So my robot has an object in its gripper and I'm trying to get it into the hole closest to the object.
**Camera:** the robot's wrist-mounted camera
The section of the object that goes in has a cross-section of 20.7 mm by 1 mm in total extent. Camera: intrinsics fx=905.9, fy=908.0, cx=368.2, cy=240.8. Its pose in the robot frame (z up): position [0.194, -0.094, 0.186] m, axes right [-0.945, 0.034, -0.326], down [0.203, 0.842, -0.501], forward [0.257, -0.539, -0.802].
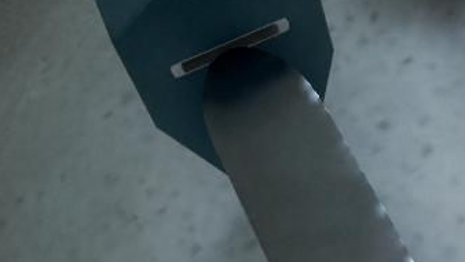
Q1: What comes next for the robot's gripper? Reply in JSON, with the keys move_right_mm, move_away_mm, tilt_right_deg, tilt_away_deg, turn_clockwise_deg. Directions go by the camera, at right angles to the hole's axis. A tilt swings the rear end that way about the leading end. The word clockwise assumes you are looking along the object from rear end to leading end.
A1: {"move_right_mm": 0.2, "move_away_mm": 0.2, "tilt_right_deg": 0, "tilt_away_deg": -4, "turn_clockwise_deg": -7}
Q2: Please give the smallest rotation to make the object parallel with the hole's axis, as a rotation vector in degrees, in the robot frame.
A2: [4, 2, 1]
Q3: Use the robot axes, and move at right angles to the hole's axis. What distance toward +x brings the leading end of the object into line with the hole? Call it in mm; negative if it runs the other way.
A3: -0.2
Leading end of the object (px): [231, 50]
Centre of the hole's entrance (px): [230, 47]
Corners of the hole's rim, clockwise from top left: [179, 63], [277, 21], [280, 32], [184, 73]
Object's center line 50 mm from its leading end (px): [320, 223]
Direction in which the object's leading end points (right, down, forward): [-0.41, -0.74, 0.54]
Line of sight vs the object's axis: 43°
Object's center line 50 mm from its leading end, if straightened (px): [316, 211]
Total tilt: 4°
